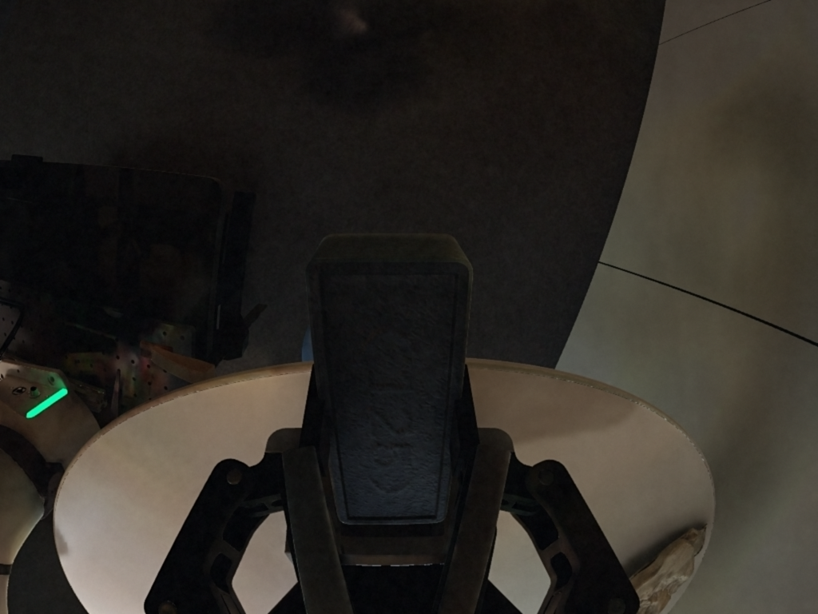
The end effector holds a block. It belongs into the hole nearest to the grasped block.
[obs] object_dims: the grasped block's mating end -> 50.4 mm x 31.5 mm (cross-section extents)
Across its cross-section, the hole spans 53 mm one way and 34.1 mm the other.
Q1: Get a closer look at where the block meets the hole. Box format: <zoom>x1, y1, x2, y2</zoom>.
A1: <zoom>190, 110, 640, 560</zoom>
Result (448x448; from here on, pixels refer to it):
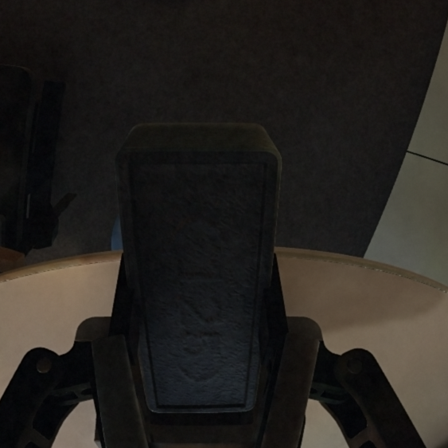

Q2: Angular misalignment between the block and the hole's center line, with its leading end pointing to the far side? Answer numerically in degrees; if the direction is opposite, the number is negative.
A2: -15

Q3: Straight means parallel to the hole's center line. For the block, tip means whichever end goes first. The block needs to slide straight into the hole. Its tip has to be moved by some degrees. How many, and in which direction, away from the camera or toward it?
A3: 15 degrees, away from the camera.

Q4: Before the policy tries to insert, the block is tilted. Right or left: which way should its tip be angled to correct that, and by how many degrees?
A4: Left, 8 degrees

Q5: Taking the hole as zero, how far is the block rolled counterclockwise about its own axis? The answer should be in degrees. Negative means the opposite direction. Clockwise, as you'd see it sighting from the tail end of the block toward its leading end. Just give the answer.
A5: -1
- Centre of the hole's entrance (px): (200, 394)
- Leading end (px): (200, 389)
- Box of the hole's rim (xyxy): [147, 364, 253, 424]
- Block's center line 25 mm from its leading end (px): (200, 356)
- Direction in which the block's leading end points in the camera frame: [-0.02, 0.91, 0.42]
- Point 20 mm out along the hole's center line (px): (203, 380)
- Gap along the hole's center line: 8.2 mm
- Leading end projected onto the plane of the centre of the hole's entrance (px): (199, 394)
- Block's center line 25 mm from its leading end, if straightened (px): (205, 369)
